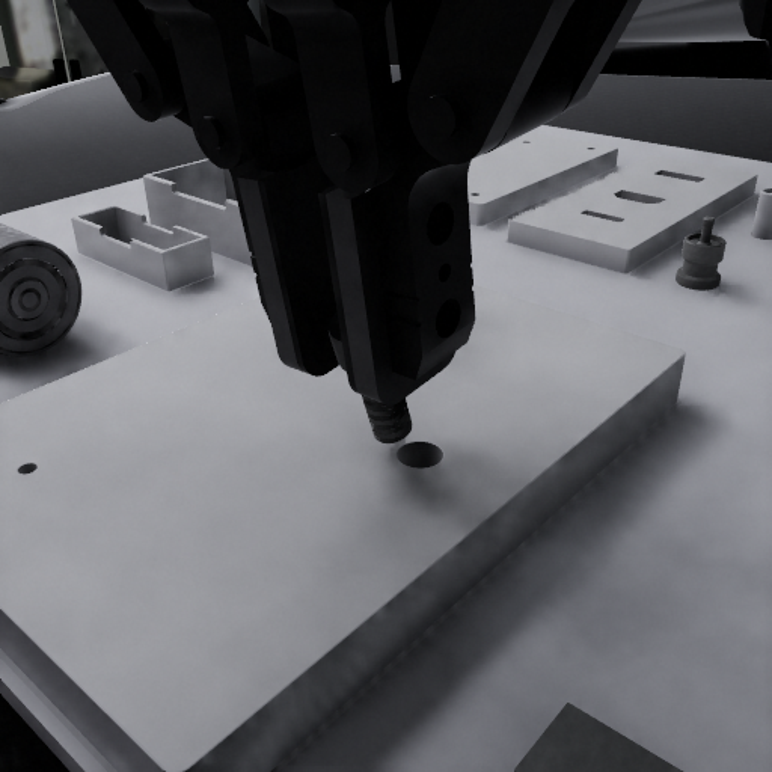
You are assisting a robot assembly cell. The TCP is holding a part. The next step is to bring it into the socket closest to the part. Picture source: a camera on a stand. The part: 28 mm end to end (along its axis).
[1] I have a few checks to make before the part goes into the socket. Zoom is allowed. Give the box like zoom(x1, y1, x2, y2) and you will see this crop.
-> zoom(300, 360, 460, 520)
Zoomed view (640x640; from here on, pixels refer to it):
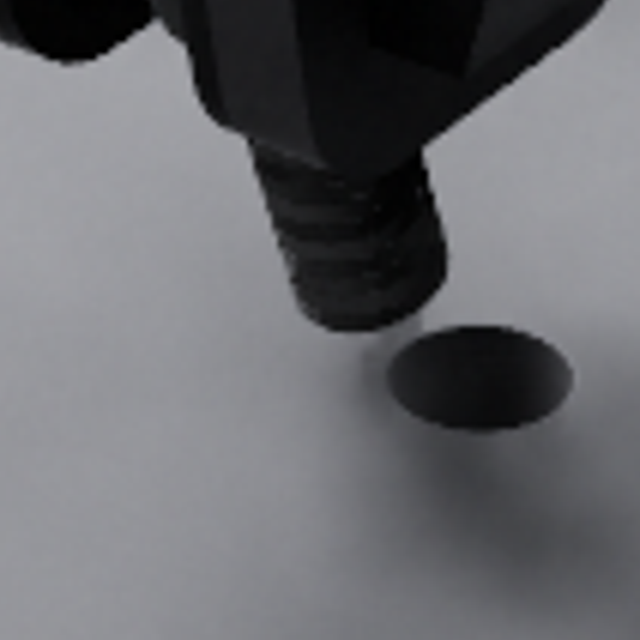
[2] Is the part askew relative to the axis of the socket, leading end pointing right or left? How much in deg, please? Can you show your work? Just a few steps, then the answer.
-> Leading end at (372, 279)
10 mm back along its center line: (331, 133)
If it were straight, that would be at (371, 103)
The difference has a component of 39.3 px left
At about 21.04 px/mm, that's 39.3 / 21.04 = 1.9 mm
Its back end leans asin(1.9 / 10) = 11° that way, so its leading end points right
Answer: 11 deg right
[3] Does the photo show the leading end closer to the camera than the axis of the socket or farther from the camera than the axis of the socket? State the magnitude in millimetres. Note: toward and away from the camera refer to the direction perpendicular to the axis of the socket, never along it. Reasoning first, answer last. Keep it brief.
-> Leading end at (372, 279), socket at (480, 375)
Gap along the axis ≈ 4.0 mm
Pushed straight in, it lands at (373, 346)
Its miss has a component of 29.4 px farther from the camera
Scale that way ≈ 11.48 px/mm
Offset = 29.4 / 11.48 = 2.6 mm
Answer: 2.6 mm farther
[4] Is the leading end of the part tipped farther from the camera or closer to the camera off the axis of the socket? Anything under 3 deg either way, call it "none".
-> Farther
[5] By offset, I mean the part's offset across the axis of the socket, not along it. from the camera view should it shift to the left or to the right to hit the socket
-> to the right
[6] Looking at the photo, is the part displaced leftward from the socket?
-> Yes
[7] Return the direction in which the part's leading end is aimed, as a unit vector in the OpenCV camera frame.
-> [0.20, 0.73, 0.66]
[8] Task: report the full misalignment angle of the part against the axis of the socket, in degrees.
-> 16
